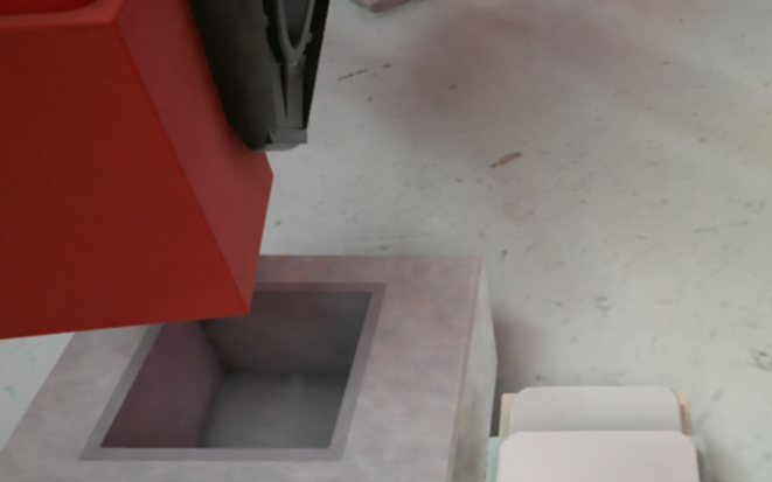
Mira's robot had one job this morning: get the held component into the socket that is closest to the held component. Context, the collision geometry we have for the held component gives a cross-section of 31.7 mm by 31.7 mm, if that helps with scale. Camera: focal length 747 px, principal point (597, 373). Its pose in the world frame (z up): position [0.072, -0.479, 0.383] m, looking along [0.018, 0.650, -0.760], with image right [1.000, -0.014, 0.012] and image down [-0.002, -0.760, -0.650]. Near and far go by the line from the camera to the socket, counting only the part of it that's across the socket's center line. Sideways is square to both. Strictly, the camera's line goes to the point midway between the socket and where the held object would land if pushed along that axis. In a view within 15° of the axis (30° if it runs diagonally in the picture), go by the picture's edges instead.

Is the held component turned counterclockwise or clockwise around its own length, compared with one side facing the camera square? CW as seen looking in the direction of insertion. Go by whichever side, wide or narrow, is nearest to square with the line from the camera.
Clockwise

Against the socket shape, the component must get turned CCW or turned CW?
CW

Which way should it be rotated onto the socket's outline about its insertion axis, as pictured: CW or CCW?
CW

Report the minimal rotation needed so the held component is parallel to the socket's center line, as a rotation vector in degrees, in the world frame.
[0, -1, 0]

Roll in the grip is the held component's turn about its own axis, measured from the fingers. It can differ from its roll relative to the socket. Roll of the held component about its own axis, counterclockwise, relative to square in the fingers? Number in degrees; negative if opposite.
10

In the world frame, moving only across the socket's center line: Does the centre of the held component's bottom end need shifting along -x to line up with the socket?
No

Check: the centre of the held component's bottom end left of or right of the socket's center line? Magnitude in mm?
4.8 mm left

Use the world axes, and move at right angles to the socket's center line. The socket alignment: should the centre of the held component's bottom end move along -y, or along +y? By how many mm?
4.7 mm -y

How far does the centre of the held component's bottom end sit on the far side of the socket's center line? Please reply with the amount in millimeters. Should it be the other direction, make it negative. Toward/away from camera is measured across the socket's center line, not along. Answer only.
9.2

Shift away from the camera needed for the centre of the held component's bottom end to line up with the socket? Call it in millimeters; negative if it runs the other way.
-9.2

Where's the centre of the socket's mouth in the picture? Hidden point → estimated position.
(248, 362)

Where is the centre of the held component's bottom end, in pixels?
(146, 249)

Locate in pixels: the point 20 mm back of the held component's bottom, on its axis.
(75, 120)

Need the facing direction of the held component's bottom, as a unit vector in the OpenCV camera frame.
[-0.02, 0.65, 0.76]

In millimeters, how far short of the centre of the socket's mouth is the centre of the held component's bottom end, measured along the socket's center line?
19.0 mm

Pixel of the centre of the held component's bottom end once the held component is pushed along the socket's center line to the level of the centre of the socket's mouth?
(199, 340)

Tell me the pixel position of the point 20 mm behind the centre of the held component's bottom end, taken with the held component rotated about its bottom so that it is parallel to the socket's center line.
(72, 121)

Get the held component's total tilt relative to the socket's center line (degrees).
1
